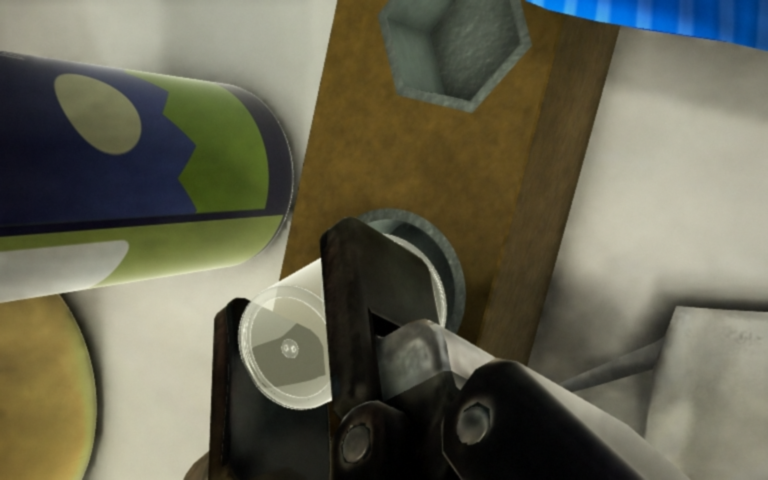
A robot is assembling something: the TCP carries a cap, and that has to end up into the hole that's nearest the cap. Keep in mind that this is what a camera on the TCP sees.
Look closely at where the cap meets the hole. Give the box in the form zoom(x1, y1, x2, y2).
zoom(190, 140, 470, 420)
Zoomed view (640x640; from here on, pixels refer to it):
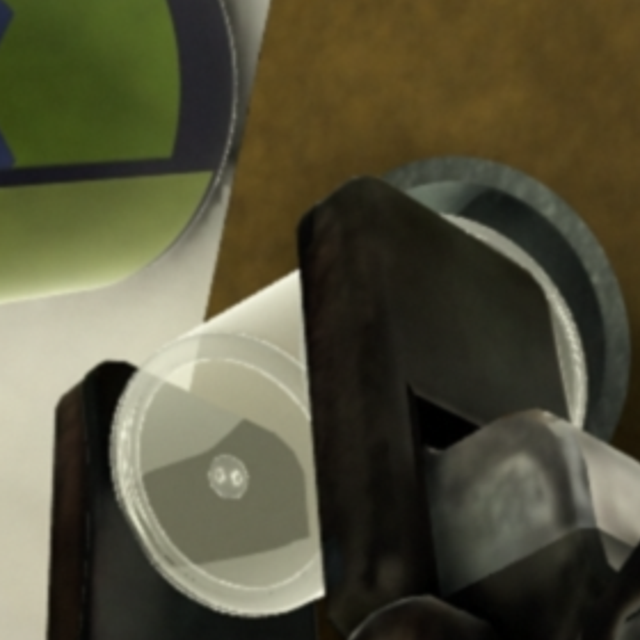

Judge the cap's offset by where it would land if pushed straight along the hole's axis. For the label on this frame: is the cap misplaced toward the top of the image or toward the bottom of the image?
Bottom

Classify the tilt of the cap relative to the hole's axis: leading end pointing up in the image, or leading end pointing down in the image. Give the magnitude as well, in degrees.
Up, 6°

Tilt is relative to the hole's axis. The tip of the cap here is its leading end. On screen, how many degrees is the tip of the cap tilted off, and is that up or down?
6°, up

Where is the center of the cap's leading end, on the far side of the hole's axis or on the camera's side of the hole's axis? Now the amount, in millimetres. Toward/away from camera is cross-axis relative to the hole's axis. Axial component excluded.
Camera's side, 0.4 mm
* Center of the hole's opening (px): (456, 342)
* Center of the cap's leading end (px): (440, 370)
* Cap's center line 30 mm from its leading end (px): (249, 466)
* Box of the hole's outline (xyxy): [319, 181, 605, 502]
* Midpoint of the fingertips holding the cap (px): (297, 331)
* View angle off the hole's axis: 29°
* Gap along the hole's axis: 4.7 mm
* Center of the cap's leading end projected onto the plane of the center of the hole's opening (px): (466, 363)
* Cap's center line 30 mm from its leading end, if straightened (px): (244, 425)
